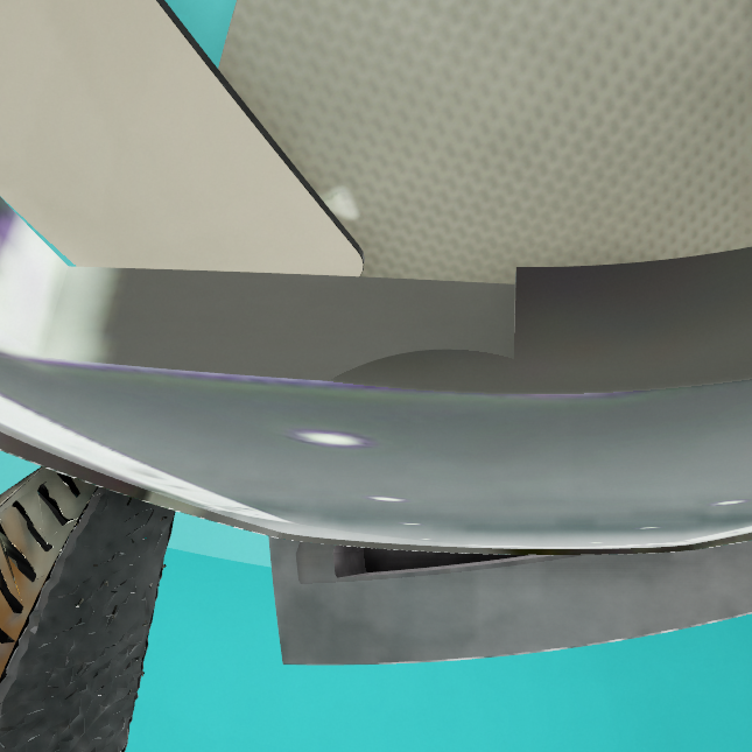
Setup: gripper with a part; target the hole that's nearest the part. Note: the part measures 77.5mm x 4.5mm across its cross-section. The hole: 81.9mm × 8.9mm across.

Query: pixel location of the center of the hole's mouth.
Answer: (509, 540)
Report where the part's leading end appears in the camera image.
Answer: (486, 542)
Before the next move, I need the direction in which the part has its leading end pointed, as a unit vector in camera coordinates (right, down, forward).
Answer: [-0.05, 0.40, 0.91]
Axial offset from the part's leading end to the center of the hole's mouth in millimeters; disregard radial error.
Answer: Hard to tell from nearly end-on: roughly 15 to 30 mm. A side view would settle it.
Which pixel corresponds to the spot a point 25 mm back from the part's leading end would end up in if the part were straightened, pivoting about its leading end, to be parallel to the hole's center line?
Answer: (456, 547)
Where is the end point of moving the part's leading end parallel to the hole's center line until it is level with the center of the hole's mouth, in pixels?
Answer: (501, 539)
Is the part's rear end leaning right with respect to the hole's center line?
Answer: yes
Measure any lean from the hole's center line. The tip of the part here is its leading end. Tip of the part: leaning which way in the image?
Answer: Left
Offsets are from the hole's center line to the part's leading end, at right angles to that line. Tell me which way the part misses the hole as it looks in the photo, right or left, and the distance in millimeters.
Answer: Left, 1.7 millimeters
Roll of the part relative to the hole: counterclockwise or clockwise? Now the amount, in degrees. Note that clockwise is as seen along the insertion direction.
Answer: 9° clockwise
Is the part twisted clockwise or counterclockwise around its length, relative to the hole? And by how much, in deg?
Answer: 9° clockwise
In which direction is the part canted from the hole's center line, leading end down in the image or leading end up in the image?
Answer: down
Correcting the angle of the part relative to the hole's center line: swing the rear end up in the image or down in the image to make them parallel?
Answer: down
